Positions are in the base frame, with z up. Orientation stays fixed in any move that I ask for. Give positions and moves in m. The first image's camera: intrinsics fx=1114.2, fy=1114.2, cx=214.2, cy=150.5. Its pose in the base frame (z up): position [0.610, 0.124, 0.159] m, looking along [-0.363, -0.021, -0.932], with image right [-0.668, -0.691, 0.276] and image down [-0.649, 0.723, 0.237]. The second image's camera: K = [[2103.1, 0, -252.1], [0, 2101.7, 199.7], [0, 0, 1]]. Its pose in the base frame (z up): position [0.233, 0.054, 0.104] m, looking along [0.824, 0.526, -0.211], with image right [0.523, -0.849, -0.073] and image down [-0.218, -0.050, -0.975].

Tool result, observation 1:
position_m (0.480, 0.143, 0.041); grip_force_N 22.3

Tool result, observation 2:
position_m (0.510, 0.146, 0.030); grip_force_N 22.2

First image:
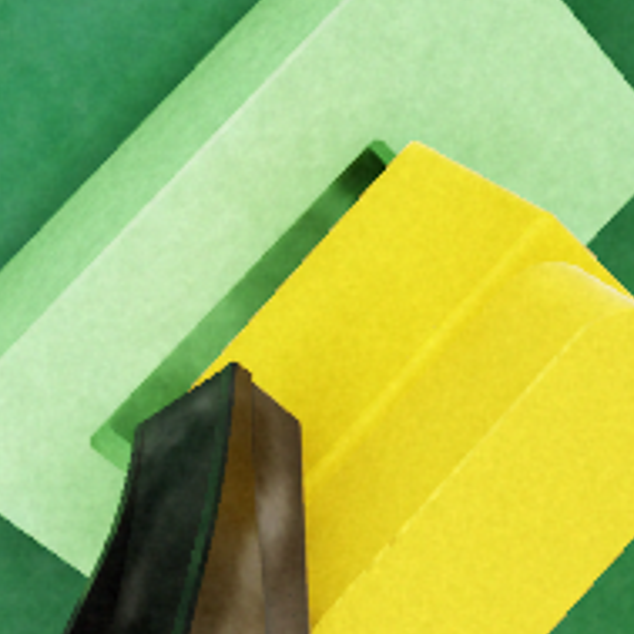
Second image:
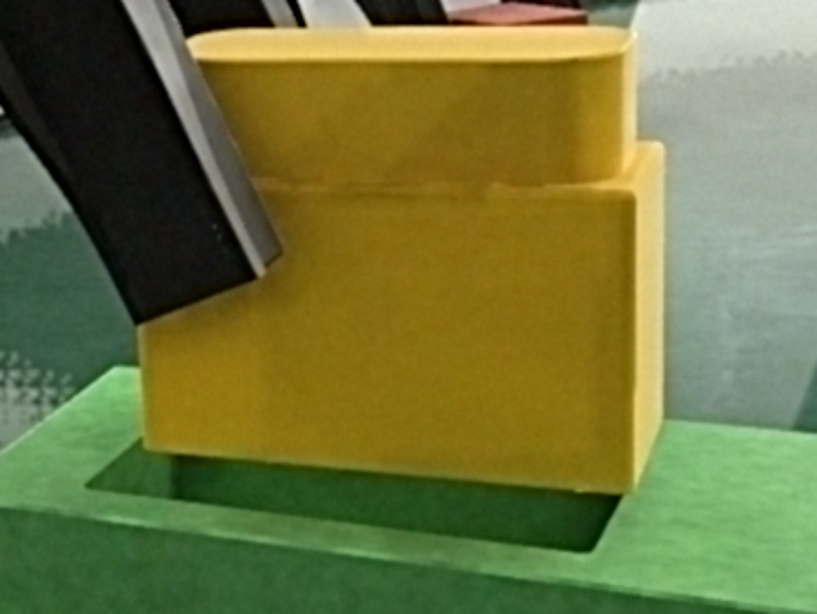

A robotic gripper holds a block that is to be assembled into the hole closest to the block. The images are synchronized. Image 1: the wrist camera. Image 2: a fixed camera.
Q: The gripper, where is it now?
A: (0.510, 0.146, 0.030)

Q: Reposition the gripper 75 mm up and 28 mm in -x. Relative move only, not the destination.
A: (-0.028, 0.000, 0.075)

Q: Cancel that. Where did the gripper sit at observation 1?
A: (0.480, 0.143, 0.041)
